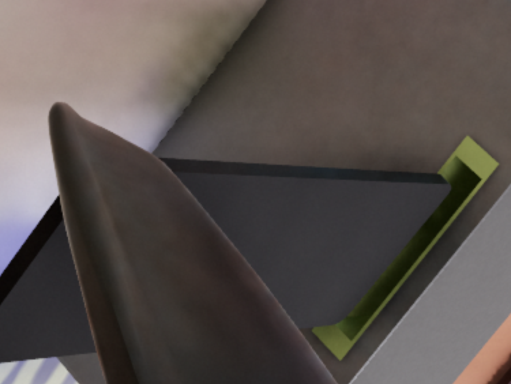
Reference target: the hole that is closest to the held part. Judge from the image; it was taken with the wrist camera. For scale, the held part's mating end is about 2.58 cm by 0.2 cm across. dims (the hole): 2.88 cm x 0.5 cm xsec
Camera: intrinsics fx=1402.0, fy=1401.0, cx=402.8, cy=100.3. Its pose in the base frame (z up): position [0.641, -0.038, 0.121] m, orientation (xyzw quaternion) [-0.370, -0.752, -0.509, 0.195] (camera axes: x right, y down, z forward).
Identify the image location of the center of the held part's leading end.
(393,249)

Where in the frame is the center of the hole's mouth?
(403,249)

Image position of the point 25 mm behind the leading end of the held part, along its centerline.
(284,254)

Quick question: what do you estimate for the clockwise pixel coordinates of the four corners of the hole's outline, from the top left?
(456,155), (482,179), (351,341), (327,316)

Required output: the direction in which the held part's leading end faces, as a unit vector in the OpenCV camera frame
[0.51, 0.07, 0.86]

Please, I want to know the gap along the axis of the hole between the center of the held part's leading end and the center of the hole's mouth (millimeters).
3

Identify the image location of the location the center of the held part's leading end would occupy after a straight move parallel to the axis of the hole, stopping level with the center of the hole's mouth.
(402,250)

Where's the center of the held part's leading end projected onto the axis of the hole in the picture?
(394,248)

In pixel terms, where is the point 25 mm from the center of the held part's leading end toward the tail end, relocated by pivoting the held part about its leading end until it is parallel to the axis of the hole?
(304,240)

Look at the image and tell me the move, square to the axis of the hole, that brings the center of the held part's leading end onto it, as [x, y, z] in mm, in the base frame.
[-0.3, 0.0, 0.0]

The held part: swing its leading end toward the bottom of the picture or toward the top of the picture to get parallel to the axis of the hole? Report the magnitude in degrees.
4 deg down

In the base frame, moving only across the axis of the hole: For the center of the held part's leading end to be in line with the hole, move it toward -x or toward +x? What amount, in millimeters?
0 mm

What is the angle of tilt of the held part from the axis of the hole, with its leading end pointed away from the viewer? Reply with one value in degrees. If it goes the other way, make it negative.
-6

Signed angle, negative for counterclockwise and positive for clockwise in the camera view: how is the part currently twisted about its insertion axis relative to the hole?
3°

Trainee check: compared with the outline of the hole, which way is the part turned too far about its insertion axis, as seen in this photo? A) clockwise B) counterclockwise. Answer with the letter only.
A

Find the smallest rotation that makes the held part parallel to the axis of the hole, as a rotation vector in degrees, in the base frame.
[-2, 0, -7]
